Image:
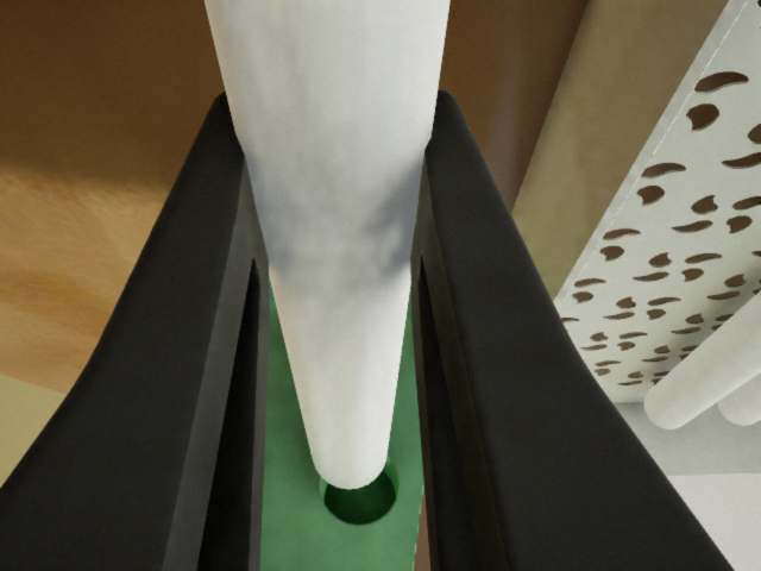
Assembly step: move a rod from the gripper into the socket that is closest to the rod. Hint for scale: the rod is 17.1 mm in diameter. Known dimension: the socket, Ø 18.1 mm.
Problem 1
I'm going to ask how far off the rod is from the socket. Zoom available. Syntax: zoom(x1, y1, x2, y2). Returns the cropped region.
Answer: zoom(200, 340, 430, 570)
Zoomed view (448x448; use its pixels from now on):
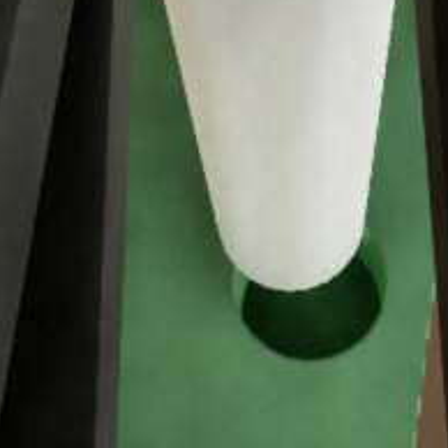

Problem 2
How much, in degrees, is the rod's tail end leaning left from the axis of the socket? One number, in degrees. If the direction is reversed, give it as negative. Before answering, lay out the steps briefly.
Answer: Leading end at (291, 216)
50 mm back along its center line: (285, 89)
If it were straight, that would be at (279, 99)
The difference has a component of 5.8 px right
At about 11.26 px/mm, that's 5.8 / 11.26 = 0.5 mm
Its tail end leans asin(0.5 / 50) = 1° that way, so its leading end points left
Answer: -1

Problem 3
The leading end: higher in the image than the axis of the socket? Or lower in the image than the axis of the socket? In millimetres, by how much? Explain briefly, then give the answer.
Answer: Leading end at (291, 216), socket at (309, 280)
Gap along the axis ≈ 4.2 mm
Pushed straight in, it lands at (291, 223)
Its miss has a component of 56.4 px up in the image
Scale that way ≈ 8.52 px/mm
Offset = 56.4 / 8.52 = 6.6 mm
Answer: Higher, 6.6 mm

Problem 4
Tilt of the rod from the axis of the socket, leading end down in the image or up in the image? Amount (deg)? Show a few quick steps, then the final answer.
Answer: Leading end at (291, 216)
50 mm back along its center line: (285, 89)
If it were straight, that would be at (279, 99)
The difference has a component of 10.2 px up in the image
At about 10.97 px/mm, that's 10.2 / 10.97 = 0.9 mm
Its tail end leans asin(0.9 / 50) = 1° that way, so its leading end points down in the image
Answer: Down, 1°

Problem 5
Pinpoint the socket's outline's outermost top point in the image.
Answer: (310, 202)

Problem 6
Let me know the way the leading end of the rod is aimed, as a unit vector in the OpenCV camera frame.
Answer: [-0.02, 0.41, 0.91]
